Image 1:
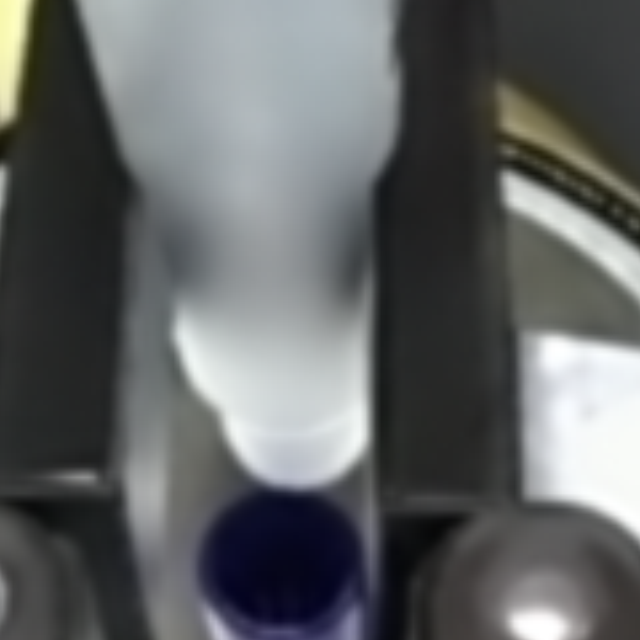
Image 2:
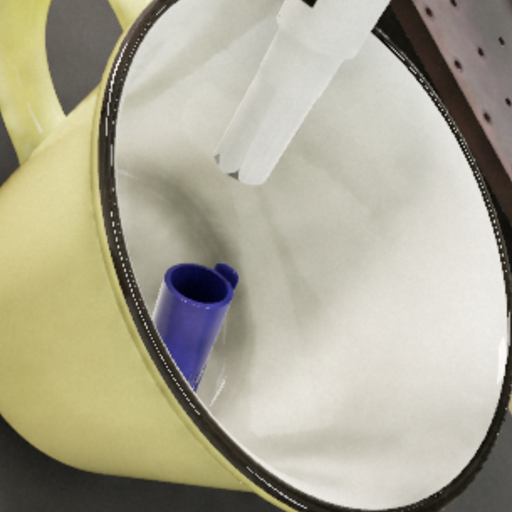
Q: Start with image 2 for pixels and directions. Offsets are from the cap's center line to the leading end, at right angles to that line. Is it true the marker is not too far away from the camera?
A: No
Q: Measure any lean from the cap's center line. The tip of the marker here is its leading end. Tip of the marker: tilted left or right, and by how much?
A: Left by 9.9°
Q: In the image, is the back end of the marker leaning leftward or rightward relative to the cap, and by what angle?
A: Rightward, 9.9°
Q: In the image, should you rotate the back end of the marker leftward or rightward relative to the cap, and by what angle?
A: Leftward, 9.9°
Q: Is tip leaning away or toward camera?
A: away
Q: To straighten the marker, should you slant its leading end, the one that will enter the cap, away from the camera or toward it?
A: toward
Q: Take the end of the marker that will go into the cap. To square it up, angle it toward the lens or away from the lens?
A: Toward the lens
